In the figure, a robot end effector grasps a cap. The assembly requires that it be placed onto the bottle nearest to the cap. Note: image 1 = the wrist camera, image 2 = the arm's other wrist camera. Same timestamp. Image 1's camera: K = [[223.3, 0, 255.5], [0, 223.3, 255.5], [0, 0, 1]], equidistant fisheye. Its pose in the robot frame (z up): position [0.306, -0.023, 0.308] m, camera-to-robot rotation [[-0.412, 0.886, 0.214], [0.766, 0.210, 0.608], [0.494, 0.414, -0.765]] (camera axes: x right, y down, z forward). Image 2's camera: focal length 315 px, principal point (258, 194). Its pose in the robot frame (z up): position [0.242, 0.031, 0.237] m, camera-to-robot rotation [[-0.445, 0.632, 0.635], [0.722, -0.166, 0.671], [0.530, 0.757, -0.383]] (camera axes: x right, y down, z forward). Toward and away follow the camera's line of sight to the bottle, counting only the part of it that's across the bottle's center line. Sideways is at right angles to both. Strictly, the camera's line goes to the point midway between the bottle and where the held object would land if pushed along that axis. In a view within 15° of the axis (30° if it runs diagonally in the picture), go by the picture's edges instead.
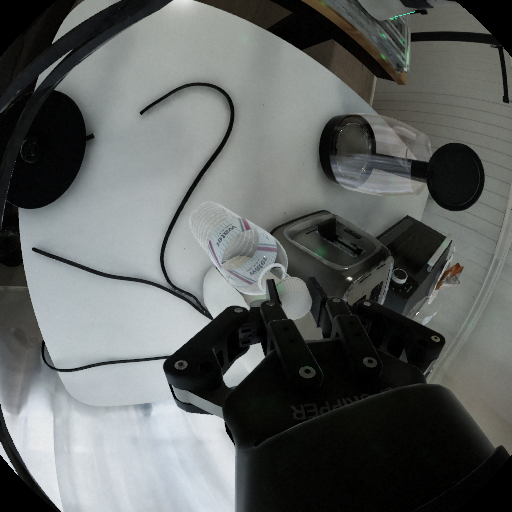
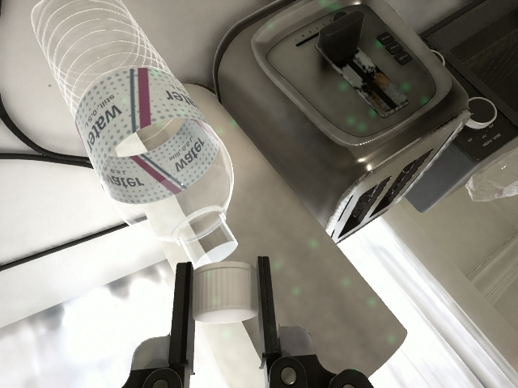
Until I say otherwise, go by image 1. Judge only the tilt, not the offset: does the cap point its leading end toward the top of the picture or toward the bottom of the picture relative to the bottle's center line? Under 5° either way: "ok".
up

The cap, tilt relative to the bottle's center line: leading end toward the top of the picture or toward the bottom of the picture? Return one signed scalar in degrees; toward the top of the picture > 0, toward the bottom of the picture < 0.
17

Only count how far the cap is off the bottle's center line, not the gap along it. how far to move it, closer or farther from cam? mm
farther, 2.8 mm

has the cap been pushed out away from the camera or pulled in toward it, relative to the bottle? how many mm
pulled in toward the camera, 2.8 mm

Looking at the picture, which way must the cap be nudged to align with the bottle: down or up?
Down

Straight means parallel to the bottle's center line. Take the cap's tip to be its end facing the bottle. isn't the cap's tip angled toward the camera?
no
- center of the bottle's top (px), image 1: (283, 288)
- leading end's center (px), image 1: (289, 292)
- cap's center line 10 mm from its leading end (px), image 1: (292, 299)
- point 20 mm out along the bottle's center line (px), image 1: (298, 302)
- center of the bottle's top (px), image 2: (216, 255)
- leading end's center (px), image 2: (224, 273)
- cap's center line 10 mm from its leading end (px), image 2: (225, 296)
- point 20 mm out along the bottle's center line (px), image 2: (238, 294)
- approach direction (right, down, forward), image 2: [-0.53, -0.76, 0.38]
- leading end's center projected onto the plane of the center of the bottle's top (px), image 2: (214, 255)
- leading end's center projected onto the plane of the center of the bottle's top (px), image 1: (282, 286)

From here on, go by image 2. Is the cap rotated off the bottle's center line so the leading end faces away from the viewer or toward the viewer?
away
